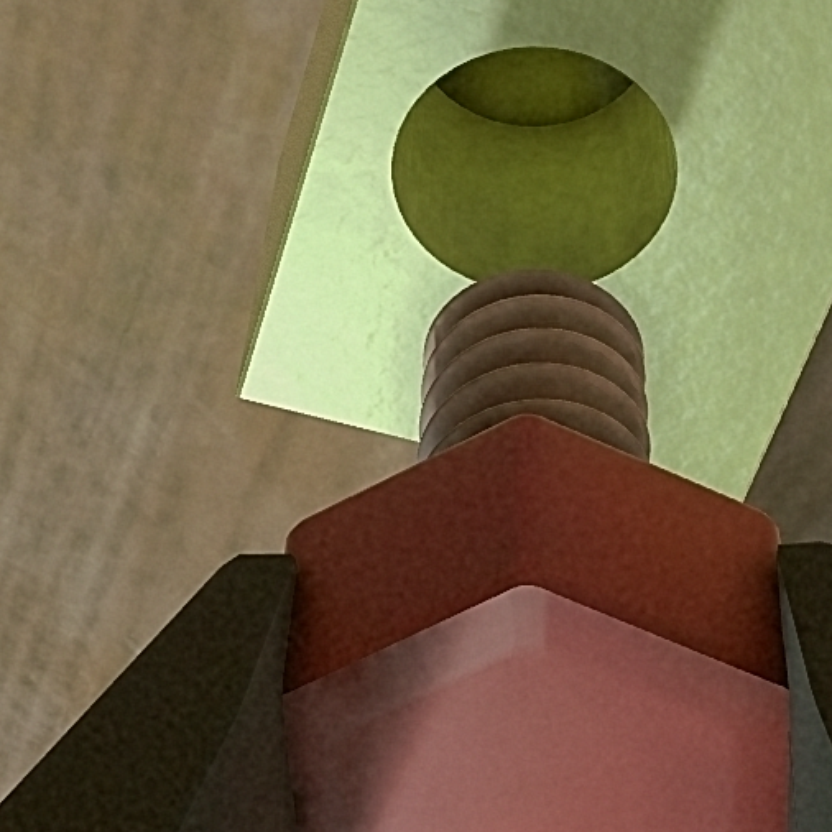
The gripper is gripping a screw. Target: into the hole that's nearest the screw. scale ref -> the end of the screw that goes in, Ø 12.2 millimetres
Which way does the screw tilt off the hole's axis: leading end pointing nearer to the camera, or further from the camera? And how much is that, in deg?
Nearer, 1°
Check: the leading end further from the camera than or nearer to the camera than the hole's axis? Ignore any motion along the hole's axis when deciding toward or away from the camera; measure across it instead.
Further
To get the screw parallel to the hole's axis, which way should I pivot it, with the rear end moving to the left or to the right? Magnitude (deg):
0°
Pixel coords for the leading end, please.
(533,349)
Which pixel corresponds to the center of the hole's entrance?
(534,173)
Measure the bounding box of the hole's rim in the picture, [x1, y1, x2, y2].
[391, 47, 676, 292]
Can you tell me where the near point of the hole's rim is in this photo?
(533,46)
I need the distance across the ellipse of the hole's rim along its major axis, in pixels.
286 px
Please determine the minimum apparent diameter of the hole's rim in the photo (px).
245 px
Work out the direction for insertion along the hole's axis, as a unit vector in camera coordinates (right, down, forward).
[0.02, -0.50, 0.87]
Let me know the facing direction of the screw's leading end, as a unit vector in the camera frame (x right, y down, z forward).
[0.02, -0.52, 0.85]
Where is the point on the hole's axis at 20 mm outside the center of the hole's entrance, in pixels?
(534,376)
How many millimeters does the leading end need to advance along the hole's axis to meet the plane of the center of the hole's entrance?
9.8 mm
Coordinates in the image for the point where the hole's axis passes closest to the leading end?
(534,265)
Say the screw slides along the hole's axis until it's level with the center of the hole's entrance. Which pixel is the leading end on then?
(533,253)
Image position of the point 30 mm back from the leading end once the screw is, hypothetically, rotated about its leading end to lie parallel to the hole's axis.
(534,740)
